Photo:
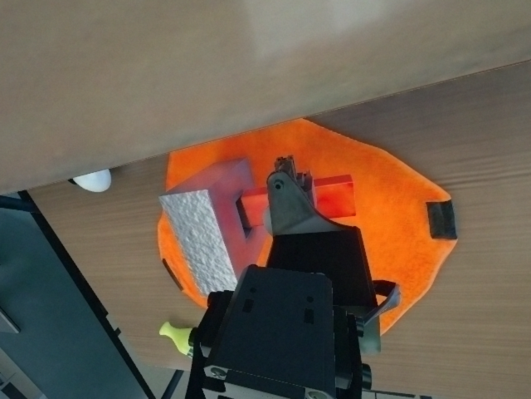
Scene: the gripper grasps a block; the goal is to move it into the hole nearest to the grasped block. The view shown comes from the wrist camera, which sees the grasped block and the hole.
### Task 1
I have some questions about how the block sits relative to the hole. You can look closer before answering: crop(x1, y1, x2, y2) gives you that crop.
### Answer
crop(200, 130, 400, 330)
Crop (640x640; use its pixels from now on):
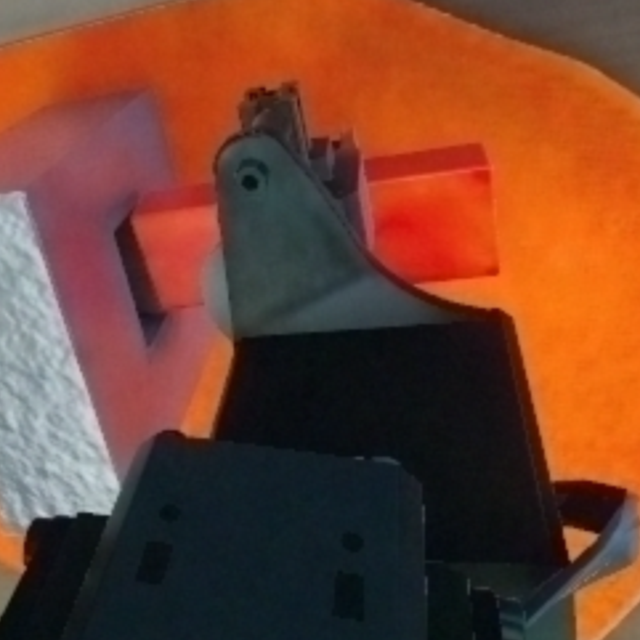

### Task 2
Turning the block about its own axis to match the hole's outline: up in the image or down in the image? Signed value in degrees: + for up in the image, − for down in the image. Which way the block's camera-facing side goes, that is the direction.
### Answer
+5.0

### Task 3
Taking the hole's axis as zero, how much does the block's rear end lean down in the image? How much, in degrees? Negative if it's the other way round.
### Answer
-0.9

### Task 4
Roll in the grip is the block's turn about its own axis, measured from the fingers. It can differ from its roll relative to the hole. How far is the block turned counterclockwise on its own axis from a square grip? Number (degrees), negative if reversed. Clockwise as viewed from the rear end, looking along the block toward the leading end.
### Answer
-0.4

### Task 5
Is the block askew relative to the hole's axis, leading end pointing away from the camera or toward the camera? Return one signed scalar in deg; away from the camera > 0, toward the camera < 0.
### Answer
-1.3

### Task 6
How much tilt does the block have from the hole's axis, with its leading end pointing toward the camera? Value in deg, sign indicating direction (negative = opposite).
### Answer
+1.3

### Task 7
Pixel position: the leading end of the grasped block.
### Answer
[150, 251]

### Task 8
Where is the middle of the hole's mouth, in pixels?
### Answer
[142, 275]

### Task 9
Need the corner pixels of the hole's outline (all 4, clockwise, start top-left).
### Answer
[137, 202], [168, 312], [147, 350], [113, 232]

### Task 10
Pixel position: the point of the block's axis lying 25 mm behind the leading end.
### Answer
[241, 240]

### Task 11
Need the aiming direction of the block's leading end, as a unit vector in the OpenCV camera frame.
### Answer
[-0.95, 0.13, 0.27]

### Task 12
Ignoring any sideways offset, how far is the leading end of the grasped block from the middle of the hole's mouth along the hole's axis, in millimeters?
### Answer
0.7 mm

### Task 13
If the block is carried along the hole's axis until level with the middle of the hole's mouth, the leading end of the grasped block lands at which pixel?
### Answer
[148, 251]

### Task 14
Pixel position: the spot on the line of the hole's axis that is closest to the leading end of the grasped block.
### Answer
[145, 275]

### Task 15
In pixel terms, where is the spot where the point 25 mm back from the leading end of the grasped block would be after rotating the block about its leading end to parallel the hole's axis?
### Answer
[240, 241]

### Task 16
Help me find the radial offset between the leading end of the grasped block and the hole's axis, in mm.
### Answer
8.1 mm
